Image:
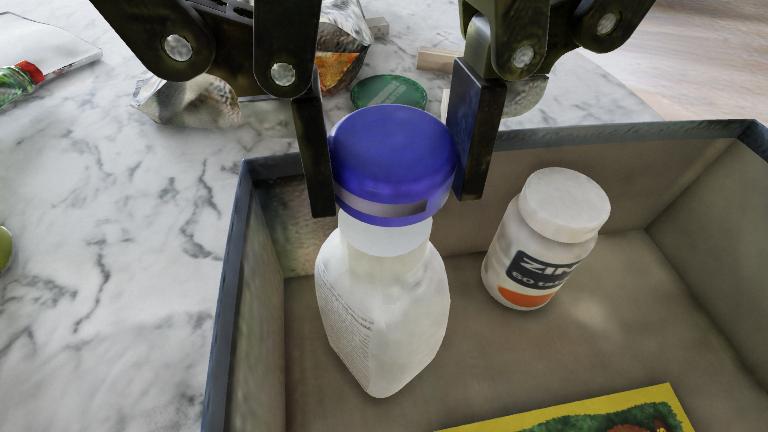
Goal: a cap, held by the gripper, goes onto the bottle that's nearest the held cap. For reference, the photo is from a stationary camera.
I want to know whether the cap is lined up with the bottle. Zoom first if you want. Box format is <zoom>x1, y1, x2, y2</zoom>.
<zoom>280, 70, 520, 310</zoom>
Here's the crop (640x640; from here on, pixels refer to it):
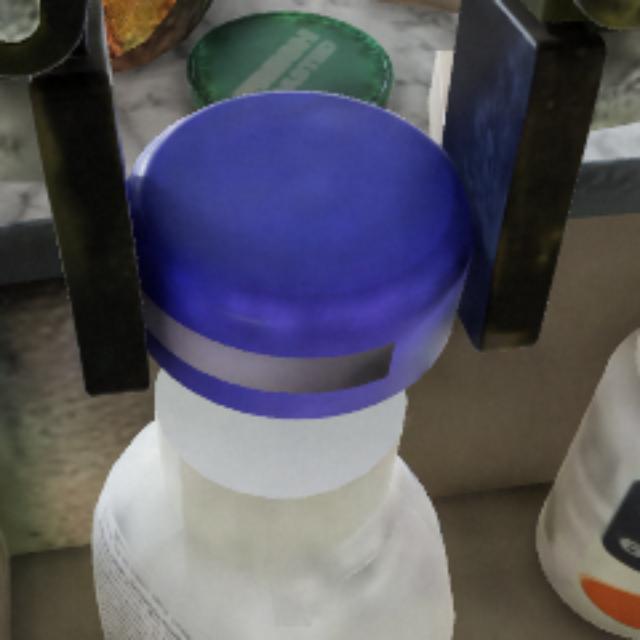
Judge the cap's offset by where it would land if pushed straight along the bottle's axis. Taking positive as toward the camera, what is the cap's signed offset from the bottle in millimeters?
+3.6 mm
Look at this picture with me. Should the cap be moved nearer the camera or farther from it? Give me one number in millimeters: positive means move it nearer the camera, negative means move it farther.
-3.6 mm
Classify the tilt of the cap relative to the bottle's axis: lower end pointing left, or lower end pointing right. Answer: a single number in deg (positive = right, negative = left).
-0.3
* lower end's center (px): [293, 294]
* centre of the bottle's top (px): [280, 392]
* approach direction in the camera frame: [-0.03, 0.62, 0.78]
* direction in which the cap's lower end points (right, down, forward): [-0.04, 0.61, 0.79]
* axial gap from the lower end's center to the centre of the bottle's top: 24.0 mm
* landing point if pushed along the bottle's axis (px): [286, 412]
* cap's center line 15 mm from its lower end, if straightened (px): [300, 201]
